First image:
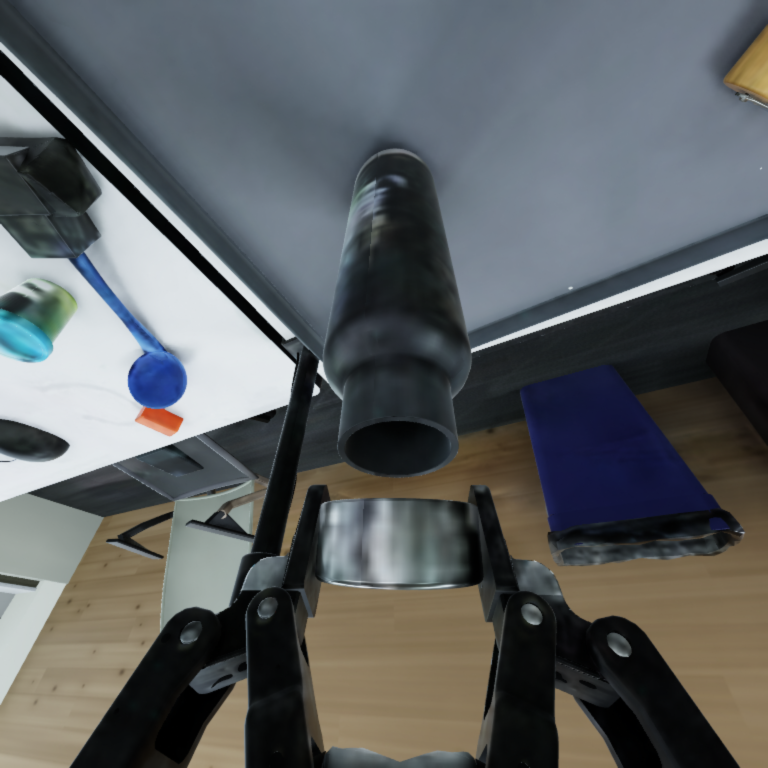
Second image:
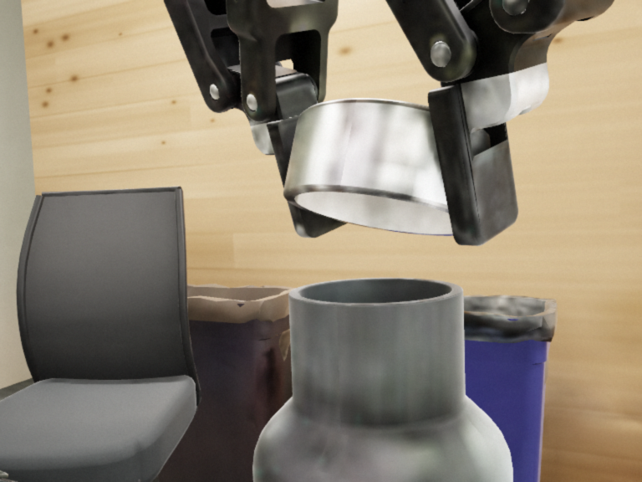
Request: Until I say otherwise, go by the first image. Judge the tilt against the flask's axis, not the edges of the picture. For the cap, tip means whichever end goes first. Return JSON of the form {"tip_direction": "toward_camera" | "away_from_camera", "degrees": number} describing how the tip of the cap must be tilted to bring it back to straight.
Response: {"tip_direction": "away_from_camera", "degrees": 16.3}
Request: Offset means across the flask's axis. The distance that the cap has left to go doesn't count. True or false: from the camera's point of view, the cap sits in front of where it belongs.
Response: False
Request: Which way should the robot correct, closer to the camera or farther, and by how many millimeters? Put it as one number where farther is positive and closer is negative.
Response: -3.5 mm
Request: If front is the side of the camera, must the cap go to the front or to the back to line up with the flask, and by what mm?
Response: To the front, 3.5 mm.
